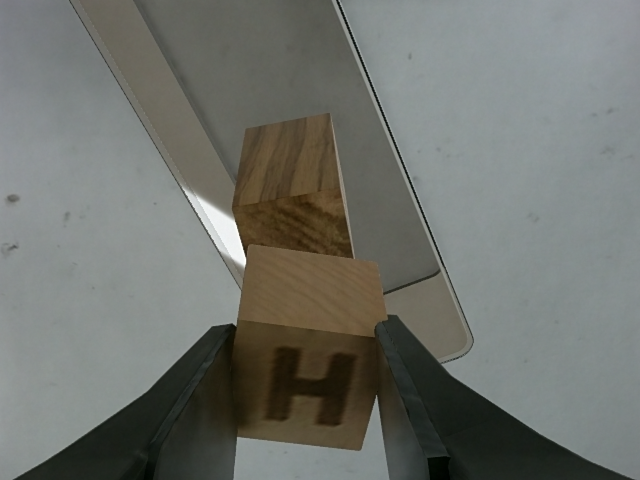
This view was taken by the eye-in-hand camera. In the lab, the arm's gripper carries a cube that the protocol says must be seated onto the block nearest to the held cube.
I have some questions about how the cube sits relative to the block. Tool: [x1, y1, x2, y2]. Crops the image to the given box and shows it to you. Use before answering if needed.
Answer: [70, 90, 460, 480]
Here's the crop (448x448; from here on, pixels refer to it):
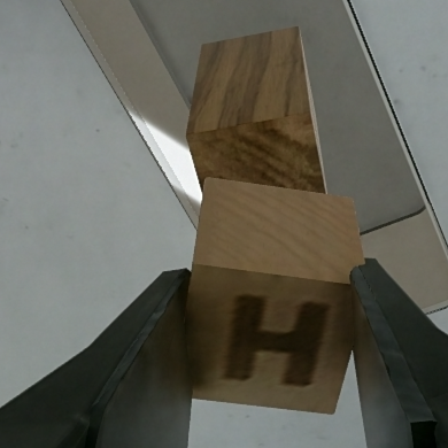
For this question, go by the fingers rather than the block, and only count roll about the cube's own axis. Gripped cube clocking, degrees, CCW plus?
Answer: -13°
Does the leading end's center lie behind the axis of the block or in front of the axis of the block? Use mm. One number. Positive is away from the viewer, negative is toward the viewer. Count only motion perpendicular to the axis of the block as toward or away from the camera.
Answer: 0.5
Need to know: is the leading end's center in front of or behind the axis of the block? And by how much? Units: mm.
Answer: behind, 0.5 mm
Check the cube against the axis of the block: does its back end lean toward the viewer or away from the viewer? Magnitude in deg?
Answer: toward, 1°
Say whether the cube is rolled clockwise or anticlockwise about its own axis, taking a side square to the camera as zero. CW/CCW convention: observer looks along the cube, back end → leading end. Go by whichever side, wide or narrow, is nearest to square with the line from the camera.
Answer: clockwise
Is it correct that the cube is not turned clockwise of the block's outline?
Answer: No
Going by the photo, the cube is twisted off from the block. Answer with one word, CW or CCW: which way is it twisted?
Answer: CW
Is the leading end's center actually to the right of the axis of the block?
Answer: yes
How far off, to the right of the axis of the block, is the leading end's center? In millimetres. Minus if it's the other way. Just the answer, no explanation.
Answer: 1.5
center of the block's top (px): [260, 178]
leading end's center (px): [268, 248]
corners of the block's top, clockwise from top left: [184, 134], [311, 111], [331, 218], [213, 239]
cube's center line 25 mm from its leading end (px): [267, 327]
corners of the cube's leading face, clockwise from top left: [205, 175], [353, 196], [324, 313], [187, 296]
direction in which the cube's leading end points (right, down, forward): [-0.02, -0.47, 0.88]
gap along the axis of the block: 27.9 mm
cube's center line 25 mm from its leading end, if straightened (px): [269, 330]
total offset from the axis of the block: 1.6 mm
